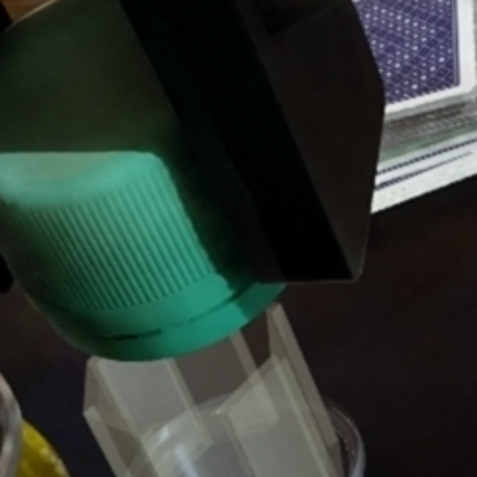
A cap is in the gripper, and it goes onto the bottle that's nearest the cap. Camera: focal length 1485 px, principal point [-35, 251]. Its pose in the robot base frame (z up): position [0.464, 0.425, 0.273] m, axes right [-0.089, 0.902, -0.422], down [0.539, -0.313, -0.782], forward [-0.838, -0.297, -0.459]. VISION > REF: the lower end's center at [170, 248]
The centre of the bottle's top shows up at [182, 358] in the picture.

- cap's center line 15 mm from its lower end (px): [107, 129]
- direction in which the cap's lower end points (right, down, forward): [0.43, 0.64, 0.64]
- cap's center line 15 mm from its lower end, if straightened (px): [106, 106]
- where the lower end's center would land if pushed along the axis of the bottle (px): [217, 349]

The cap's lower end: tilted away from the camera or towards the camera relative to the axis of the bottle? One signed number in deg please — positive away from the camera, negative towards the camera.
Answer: 13

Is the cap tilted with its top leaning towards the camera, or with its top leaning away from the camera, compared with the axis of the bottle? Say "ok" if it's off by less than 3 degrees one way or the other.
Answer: towards

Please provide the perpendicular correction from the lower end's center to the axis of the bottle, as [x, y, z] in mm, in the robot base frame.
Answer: [-0.2, -3.4, 0.0]

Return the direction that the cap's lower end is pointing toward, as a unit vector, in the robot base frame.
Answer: [-0.23, 0.00, -0.97]

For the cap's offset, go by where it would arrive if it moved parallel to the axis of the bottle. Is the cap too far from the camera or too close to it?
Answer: Too close to the camera, by 0.9 mm.

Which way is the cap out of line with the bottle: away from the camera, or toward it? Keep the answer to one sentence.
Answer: It is out of line toward the camera.

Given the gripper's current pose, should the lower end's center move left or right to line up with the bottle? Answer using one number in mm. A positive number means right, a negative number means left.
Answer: -3.3

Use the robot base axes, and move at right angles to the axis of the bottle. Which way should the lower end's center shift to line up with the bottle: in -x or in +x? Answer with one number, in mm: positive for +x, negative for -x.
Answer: -0.2
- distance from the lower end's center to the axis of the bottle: 3.4 mm
